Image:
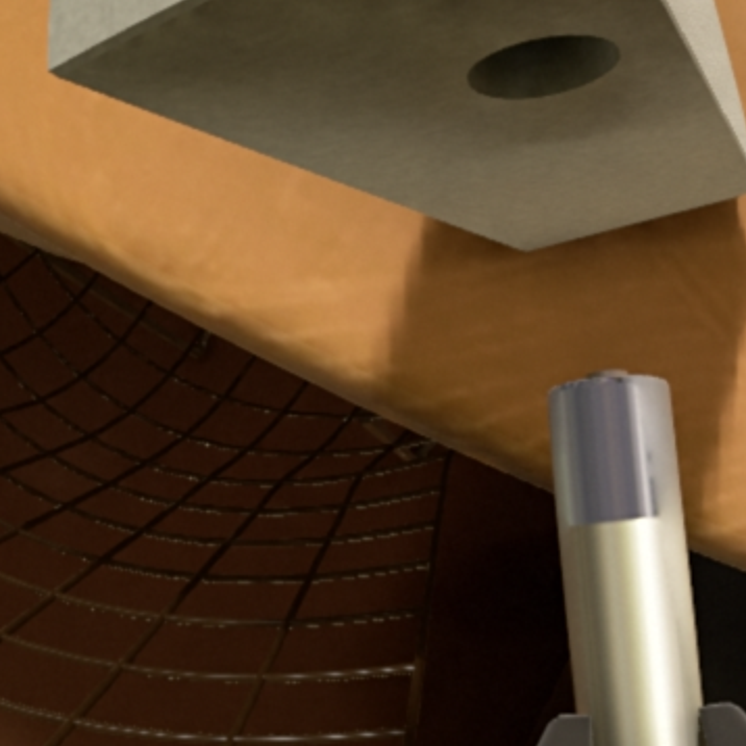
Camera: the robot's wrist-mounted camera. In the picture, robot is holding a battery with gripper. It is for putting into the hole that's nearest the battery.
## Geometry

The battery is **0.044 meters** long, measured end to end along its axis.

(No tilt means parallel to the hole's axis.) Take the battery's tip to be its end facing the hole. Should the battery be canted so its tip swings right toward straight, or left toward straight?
Left

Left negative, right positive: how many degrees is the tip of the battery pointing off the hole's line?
7°

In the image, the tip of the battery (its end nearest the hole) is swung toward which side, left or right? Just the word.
right

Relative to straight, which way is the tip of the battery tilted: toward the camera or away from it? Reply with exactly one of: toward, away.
away
